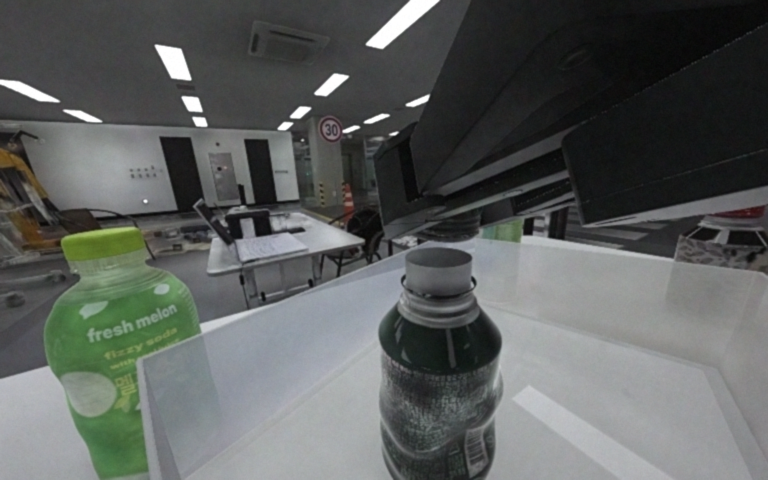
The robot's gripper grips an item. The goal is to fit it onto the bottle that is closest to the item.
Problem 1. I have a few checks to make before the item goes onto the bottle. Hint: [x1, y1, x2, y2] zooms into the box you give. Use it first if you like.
[390, 190, 510, 310]
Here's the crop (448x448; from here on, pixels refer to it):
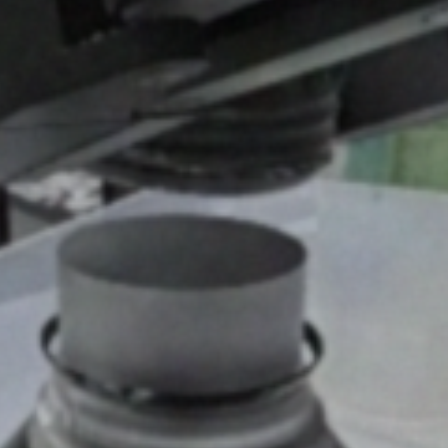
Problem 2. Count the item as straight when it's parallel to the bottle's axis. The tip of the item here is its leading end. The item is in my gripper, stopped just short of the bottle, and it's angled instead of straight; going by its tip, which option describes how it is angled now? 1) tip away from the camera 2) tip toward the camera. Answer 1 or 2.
1
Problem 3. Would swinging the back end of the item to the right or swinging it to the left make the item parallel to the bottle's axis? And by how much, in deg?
left, 7°
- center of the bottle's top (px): [178, 247]
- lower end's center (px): [178, 152]
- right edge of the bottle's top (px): [307, 248]
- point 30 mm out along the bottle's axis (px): [178, 26]
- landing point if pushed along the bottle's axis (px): [178, 247]
